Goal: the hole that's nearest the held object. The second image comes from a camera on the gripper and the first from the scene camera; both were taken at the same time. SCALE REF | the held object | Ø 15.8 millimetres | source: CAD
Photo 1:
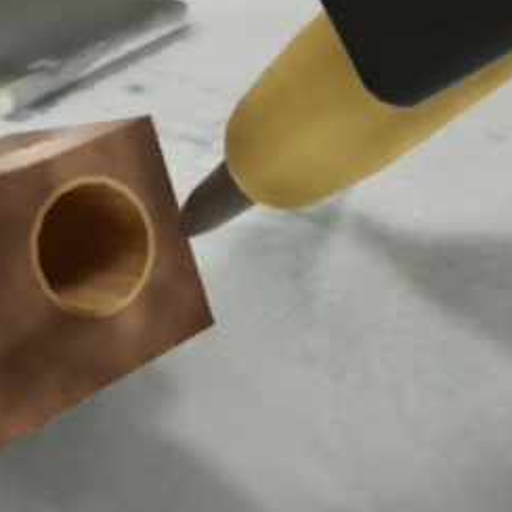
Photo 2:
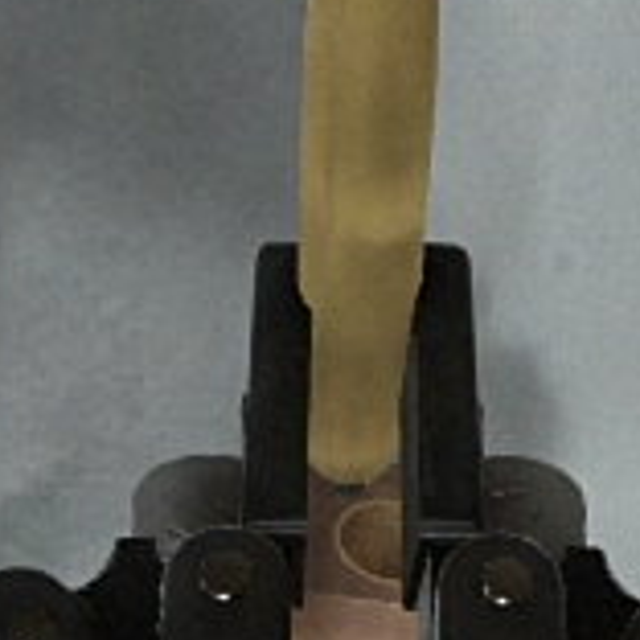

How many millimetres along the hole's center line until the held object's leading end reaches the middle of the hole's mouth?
10 mm

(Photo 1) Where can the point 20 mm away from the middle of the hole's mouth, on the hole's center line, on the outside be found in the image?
[179, 257]

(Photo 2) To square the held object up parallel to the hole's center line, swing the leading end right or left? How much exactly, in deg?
3.1° left

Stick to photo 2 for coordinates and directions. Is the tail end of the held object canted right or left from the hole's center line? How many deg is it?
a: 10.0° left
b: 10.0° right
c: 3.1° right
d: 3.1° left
d

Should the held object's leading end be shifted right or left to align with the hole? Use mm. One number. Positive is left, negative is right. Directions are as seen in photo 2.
-9

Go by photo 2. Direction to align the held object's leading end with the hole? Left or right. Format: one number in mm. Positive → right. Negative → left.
9

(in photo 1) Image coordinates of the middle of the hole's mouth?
[95, 247]

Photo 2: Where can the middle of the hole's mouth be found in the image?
[392, 541]

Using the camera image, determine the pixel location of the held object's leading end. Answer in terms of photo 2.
[347, 492]

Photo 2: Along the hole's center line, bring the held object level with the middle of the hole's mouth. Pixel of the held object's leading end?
[337, 534]

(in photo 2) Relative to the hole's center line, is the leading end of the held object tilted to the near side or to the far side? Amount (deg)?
24.9° to the far side

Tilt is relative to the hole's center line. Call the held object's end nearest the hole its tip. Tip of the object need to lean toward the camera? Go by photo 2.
Yes

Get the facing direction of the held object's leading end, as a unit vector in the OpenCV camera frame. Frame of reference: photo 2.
[-0.01, 0.42, 0.91]

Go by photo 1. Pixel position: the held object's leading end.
[186, 225]

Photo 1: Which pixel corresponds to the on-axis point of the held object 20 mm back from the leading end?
[276, 153]

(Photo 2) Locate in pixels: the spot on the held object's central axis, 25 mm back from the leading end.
[351, 424]

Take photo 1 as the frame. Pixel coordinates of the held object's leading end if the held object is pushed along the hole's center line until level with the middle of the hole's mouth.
[147, 222]

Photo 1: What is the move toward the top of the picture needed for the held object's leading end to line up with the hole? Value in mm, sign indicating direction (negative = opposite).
-4

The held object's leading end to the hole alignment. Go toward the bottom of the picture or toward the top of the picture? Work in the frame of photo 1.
down
